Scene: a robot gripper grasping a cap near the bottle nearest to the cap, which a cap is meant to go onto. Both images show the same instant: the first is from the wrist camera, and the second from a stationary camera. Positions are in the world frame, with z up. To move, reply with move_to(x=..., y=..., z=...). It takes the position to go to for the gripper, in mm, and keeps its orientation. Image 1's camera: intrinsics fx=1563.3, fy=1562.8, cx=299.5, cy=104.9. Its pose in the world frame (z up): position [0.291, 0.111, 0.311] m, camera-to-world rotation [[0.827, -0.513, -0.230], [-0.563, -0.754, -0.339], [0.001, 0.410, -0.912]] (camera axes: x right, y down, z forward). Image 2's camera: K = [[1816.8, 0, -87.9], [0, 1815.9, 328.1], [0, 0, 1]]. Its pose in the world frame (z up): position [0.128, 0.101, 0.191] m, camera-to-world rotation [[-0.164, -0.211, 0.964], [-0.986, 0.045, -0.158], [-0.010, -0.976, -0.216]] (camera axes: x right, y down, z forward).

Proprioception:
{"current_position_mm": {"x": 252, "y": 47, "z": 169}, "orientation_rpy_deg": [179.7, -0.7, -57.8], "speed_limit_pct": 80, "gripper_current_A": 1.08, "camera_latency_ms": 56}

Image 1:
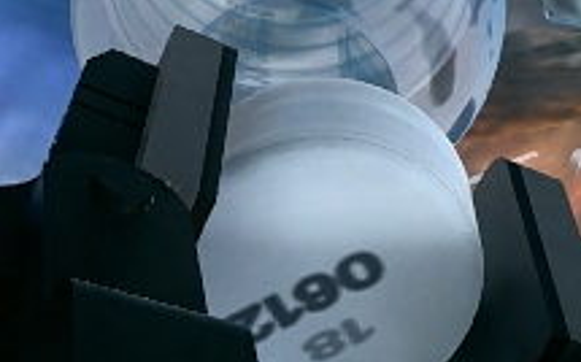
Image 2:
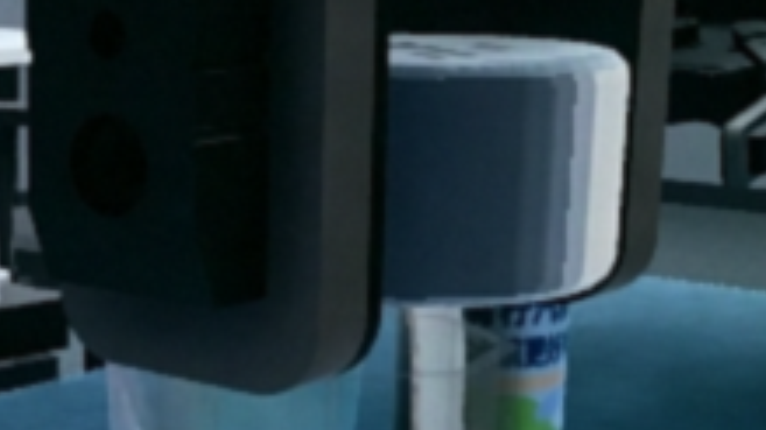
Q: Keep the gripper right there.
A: move_to(x=252, y=47, z=169)
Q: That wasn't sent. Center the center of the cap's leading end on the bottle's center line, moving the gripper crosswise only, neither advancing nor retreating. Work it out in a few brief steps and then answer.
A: Now at {"x": 252, "y": 47, "z": 169}
Move by {"x": -2, "y": 5, "z": 0}
x: 252 - 2 = 250
y: 47 + 5 = 52
z: 169 + 0 = 169
Answer: move_to(x=250, y=52, z=169)
